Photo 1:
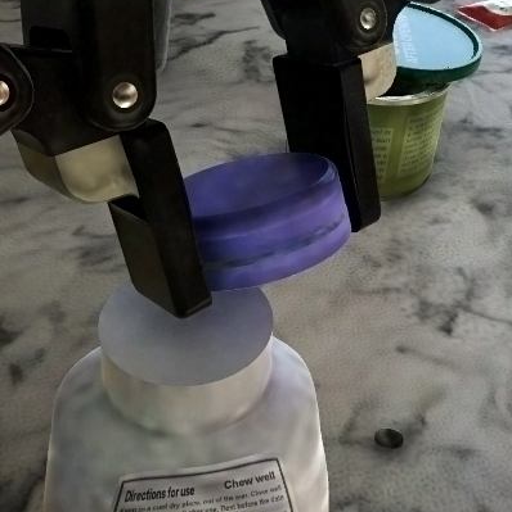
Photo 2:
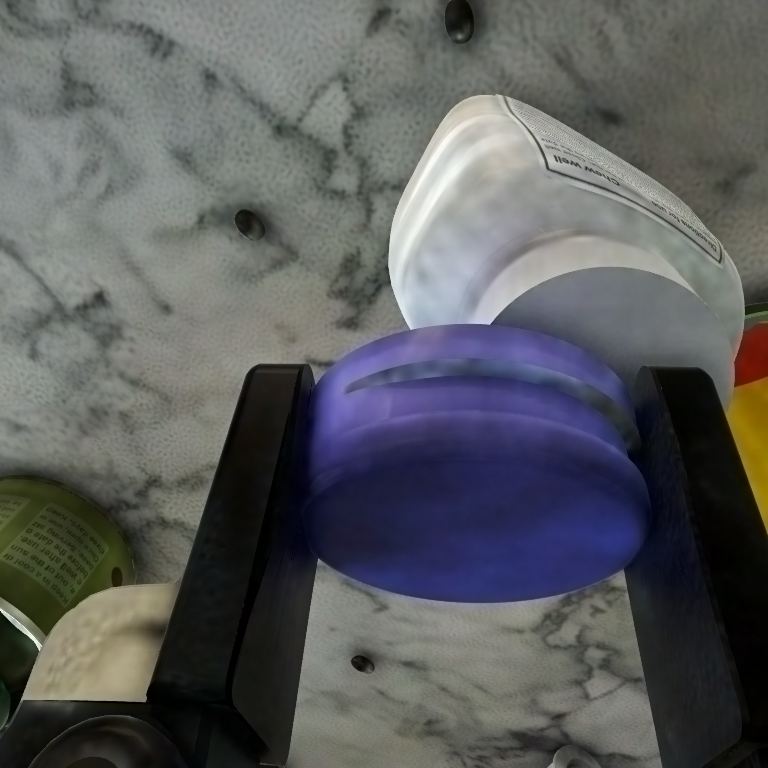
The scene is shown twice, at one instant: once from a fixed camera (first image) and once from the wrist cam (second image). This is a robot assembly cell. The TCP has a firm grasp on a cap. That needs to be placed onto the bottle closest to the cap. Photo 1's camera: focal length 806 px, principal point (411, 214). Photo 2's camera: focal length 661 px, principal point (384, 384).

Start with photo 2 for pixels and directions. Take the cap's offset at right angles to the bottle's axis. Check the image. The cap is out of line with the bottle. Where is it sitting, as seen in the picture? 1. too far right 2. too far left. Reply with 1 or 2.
2
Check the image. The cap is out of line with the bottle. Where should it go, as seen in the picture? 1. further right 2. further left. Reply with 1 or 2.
1
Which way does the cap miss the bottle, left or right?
left
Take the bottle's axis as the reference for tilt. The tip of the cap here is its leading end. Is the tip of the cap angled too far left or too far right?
Too far right
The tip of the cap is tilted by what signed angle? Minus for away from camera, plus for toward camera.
+26°
